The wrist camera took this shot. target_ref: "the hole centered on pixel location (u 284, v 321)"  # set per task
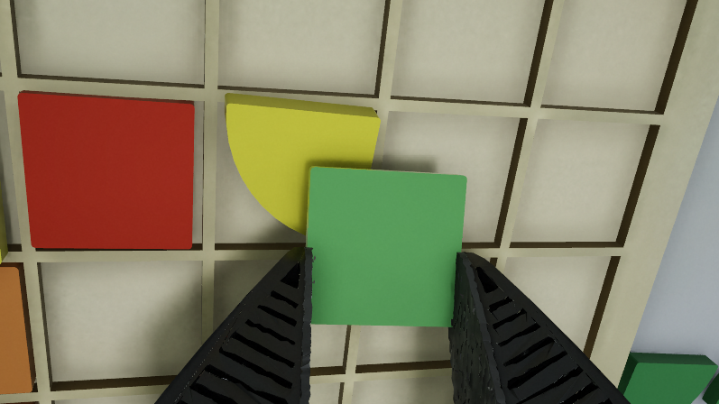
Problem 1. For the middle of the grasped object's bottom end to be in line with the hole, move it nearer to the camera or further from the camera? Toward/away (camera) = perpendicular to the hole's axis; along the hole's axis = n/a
Further
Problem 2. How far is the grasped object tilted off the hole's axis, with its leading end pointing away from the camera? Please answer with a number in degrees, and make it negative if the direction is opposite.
18
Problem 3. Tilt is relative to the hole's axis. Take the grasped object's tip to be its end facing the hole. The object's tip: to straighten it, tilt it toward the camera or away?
Toward, by 18°.
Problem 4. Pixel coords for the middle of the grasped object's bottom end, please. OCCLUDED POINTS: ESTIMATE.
(381, 245)
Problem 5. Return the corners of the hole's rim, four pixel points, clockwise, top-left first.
(213, 259), (360, 258), (345, 374), (211, 382)
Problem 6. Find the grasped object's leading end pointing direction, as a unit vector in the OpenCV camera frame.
[-0.15, -0.17, 0.97]
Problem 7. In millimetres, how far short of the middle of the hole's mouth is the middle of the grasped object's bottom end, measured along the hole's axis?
13.3 mm
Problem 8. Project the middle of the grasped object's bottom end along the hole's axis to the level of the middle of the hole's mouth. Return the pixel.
(363, 216)
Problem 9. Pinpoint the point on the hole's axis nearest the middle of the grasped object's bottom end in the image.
(294, 358)
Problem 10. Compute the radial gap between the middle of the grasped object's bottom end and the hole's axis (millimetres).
26.8 mm
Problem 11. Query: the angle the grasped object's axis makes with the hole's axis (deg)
18°
